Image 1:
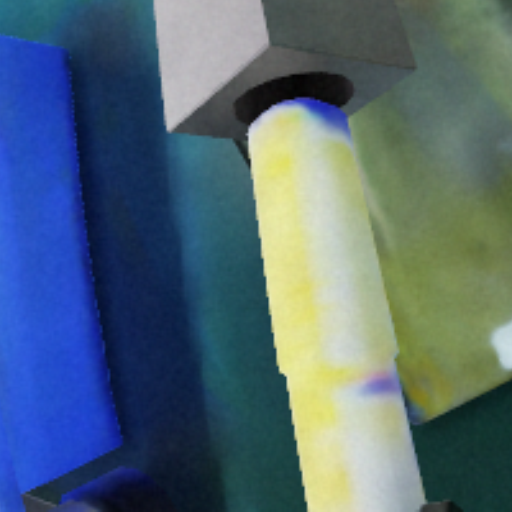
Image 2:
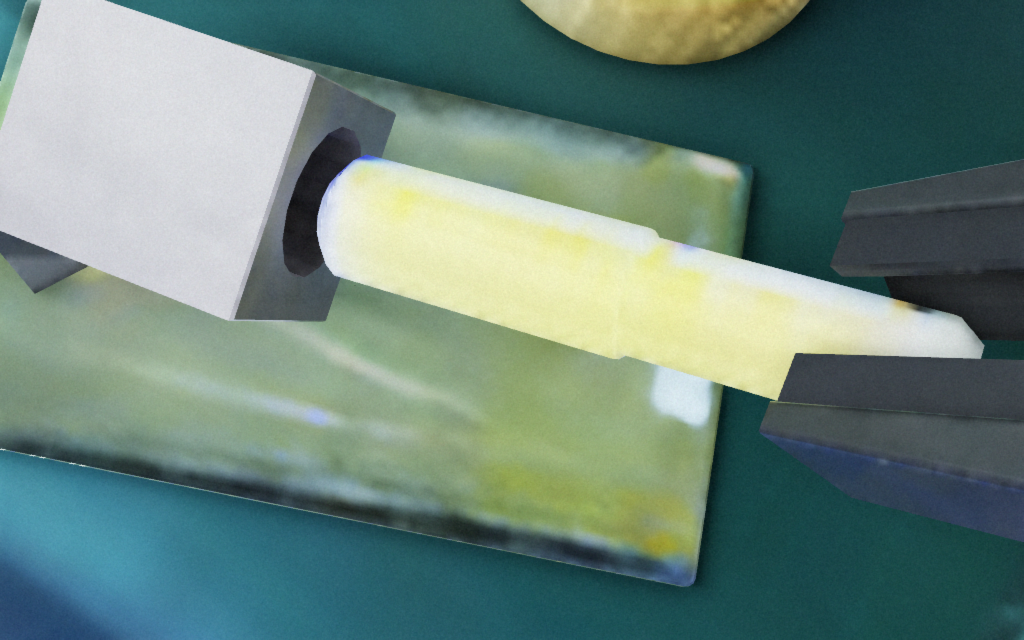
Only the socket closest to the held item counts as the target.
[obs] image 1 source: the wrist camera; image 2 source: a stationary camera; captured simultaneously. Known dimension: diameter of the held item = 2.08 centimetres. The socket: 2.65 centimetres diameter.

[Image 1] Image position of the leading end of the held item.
(296, 117)

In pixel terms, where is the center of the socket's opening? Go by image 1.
(293, 101)

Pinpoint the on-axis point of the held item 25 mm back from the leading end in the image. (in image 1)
(314, 224)

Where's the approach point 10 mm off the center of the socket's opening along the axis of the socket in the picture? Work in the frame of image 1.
(303, 144)

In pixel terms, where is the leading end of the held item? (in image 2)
(340, 212)

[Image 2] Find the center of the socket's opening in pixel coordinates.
(323, 203)

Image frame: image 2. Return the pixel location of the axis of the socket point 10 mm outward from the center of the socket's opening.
(376, 222)

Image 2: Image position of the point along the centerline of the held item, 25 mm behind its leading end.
(472, 249)

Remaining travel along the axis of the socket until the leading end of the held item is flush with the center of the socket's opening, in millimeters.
3.4 mm

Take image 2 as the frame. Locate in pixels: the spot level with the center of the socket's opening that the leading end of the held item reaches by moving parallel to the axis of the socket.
(323, 205)

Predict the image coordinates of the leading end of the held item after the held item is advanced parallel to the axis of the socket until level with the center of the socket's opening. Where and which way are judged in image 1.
(293, 103)

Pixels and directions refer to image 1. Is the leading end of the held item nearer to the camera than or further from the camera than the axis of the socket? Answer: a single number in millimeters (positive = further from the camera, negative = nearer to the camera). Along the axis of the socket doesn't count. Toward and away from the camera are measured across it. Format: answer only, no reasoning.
0.5

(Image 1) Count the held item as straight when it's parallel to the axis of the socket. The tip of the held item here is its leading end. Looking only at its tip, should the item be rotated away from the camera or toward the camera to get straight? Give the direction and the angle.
Toward the camera, 8°

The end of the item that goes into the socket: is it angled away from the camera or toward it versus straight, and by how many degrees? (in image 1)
Away from the camera, 8°

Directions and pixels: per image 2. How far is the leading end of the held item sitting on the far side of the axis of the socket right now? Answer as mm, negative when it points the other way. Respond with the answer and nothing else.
0.2
